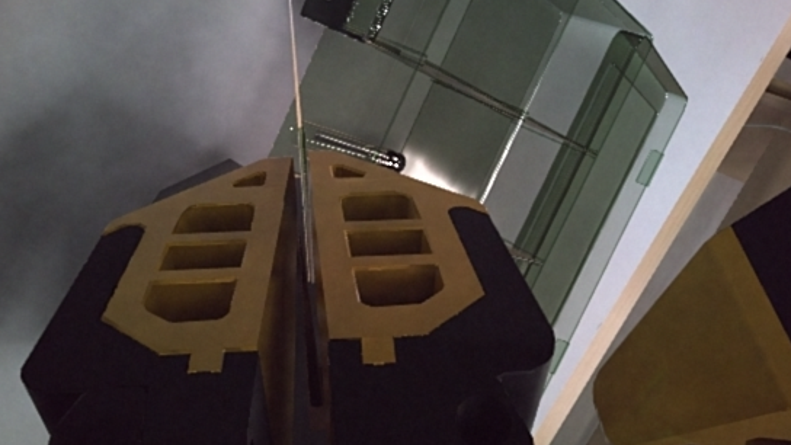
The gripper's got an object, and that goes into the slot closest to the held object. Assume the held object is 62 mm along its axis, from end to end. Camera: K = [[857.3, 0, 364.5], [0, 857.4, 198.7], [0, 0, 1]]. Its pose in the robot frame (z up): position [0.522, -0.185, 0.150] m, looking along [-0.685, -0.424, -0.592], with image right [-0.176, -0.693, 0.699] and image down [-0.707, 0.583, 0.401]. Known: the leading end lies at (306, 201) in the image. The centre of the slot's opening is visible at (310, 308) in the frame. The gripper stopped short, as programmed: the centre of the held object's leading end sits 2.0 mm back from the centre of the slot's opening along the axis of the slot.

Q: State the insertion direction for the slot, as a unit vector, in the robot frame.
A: [-0.93, -0.08, -0.37]

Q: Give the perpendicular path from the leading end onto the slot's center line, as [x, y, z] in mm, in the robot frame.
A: [-7.9, 16.1, 16.4]

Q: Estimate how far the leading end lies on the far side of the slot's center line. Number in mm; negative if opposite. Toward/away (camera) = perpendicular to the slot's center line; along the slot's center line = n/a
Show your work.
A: Leading end at (306, 201), slot at (310, 308)
Gap along the axis ≈ 2.0 mm
Pushed straight in, it lands at (306, 205)
Its miss has a component of 103.4 px to the far side
Scale that way ≈ 4.26 px/mm
Offset = 103.4 / 4.26 = 24.3 mm
Answer: 24.3
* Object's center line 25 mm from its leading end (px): (302, 142)
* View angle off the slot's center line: 20°
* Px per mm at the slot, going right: 4.8
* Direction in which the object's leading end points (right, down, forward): [-0.03, 0.46, 0.89]
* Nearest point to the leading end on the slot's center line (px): (310, 305)
